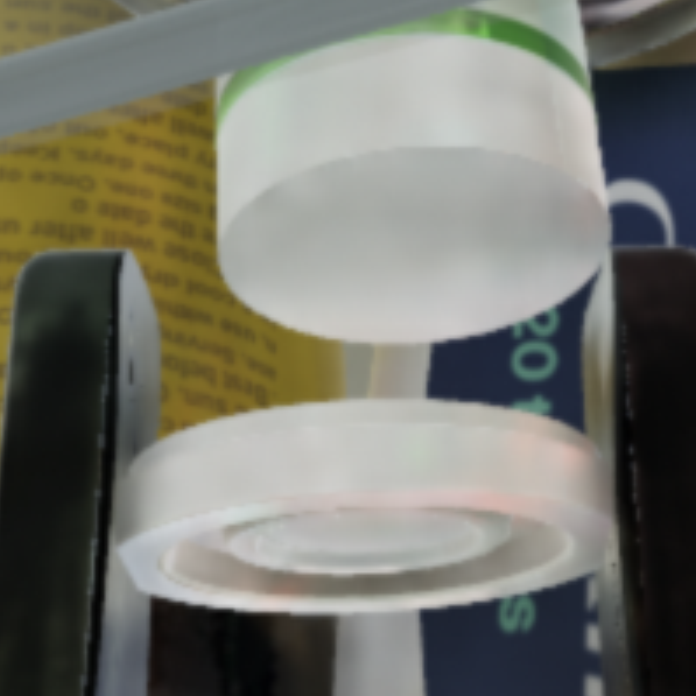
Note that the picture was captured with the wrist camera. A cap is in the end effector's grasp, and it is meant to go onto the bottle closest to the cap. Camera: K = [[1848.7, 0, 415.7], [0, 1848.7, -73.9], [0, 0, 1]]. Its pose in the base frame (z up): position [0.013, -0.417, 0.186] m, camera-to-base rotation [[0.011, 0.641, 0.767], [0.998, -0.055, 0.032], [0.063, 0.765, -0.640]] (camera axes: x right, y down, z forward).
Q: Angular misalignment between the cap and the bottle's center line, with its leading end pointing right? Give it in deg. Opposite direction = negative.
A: 1
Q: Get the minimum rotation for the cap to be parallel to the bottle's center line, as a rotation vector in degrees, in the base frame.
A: [-1, -8, 0]
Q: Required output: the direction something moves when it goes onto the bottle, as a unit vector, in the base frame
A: [0.00, 0.00, -1.00]
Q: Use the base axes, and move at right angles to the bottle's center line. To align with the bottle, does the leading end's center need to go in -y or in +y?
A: +y
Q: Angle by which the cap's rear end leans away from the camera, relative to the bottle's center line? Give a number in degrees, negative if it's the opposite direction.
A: 8
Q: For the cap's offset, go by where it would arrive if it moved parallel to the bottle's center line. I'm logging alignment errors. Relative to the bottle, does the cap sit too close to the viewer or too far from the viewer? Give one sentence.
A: It sits too close to the viewer.
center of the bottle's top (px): (416, 254)
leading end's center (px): (365, 469)
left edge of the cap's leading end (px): (128, 480)
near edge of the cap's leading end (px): (356, 396)
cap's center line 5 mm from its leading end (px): (367, 546)
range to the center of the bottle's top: 13.8 cm
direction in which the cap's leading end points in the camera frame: [-0.04, -0.85, 0.52]
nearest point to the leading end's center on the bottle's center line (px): (432, 479)
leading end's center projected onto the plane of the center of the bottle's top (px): (354, 242)
